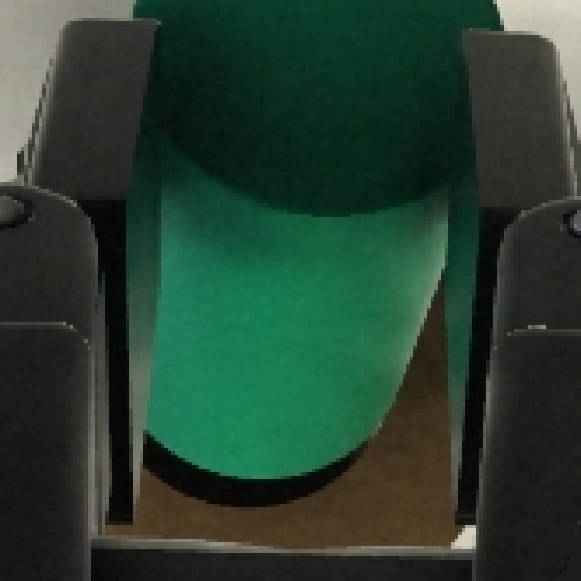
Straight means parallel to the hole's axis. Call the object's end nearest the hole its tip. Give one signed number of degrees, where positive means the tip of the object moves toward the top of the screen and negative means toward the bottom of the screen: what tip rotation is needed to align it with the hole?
12
